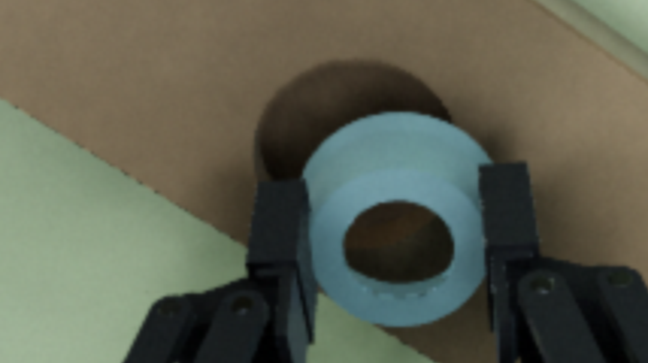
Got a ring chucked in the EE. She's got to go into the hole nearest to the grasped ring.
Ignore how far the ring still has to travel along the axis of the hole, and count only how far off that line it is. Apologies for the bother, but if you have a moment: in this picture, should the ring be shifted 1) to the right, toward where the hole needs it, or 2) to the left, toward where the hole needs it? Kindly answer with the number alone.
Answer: 2
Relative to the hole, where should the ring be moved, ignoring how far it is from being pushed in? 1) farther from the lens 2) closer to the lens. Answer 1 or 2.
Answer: 2
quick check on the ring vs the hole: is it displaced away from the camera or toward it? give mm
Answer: away from the camera, 6 mm
